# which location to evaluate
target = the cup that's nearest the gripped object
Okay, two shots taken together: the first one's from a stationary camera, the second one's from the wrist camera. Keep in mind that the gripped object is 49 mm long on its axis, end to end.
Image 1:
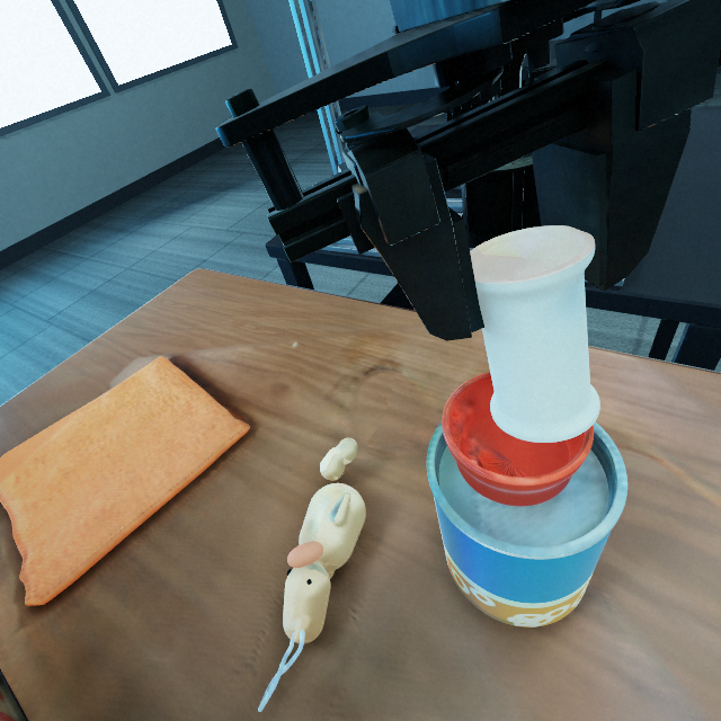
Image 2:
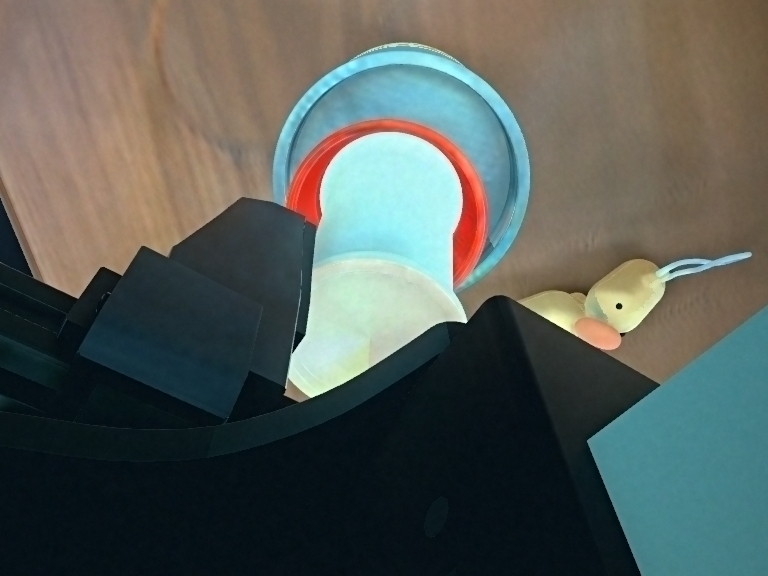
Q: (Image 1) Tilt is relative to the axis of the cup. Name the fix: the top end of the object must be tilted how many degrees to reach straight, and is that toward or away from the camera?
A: 7 degrees toward the camera

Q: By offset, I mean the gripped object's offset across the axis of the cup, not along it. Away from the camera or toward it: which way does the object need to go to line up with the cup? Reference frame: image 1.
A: away

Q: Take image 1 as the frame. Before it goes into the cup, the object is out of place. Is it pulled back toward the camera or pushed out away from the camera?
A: Pulled back

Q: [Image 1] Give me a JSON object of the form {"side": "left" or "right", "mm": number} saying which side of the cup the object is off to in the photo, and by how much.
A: {"side": "right", "mm": 8.2}

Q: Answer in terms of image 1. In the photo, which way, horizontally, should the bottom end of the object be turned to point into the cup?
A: Left
